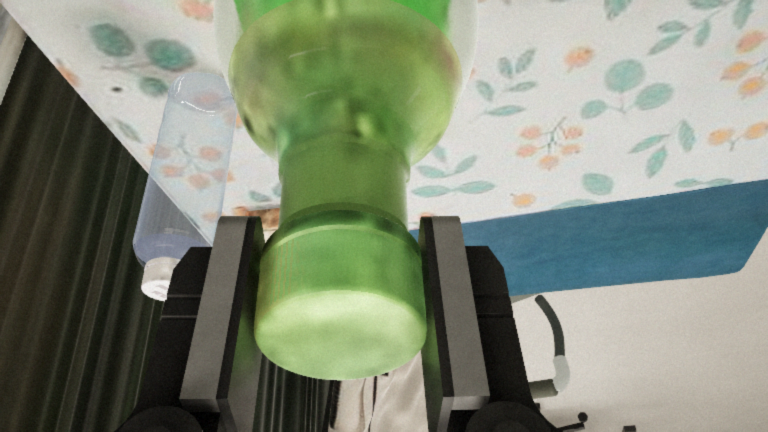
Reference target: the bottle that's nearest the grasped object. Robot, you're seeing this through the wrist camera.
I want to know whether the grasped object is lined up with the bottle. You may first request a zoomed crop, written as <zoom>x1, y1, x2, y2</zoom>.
<zoom>210, 130, 440, 360</zoom>
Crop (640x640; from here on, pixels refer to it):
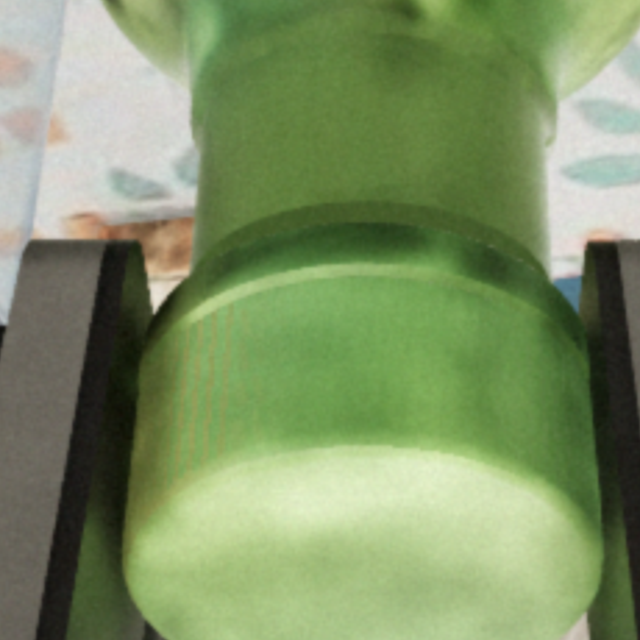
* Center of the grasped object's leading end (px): (368, 371)
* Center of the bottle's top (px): (371, 305)
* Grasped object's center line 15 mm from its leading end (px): (365, 562)
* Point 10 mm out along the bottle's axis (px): (368, 434)
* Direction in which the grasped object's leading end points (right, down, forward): [-0.03, -0.74, 0.67]
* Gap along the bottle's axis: 5.1 mm
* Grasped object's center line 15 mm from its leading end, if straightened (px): (362, 579)
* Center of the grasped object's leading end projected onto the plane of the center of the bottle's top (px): (370, 307)

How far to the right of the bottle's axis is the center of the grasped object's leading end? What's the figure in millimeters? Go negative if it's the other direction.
-0.1

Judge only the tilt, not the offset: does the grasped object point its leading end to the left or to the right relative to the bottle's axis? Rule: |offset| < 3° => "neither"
neither

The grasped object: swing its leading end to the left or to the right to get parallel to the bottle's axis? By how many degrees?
Right, 1°

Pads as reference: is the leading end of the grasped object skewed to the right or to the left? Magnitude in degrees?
0°

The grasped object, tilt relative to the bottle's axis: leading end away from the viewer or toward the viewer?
Away
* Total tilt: 9°
